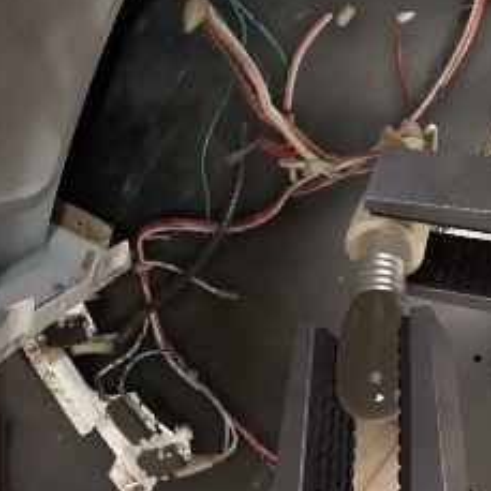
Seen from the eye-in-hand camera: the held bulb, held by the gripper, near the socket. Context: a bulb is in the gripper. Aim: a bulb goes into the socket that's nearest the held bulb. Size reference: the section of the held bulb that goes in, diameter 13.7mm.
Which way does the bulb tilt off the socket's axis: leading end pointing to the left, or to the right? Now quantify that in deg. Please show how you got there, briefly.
Leading end at [379, 252]
30 mm back along its center line: [375, 355]
If it were straight, that would be at [350, 344]
The difference has a component of 28.0 px to the right
At about 4.44 px/mm, that's 28.0 / 4.44 = 6.3 mm
Its back end leans asin(6.3 / 30) = 12° that way, so its leading end points to the left
So: 12° left

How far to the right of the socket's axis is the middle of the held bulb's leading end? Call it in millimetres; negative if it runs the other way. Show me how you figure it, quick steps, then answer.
Leading end at [379, 252], socket at [383, 251]
Gap along the axis ≈ 2.4 mm
Pushed straight in, it lands at [381, 246]
Its miss has a component of 2.9 px to the left
Scale that way ≈ 3.75 px/mm
Offset = 2.9 / 3.75 = 0.8 mm
So: -0.8

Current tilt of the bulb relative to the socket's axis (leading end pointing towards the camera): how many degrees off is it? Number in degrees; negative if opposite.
5
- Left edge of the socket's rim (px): [355, 242]
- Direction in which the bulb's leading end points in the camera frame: [0.05, -0.71, 0.70]
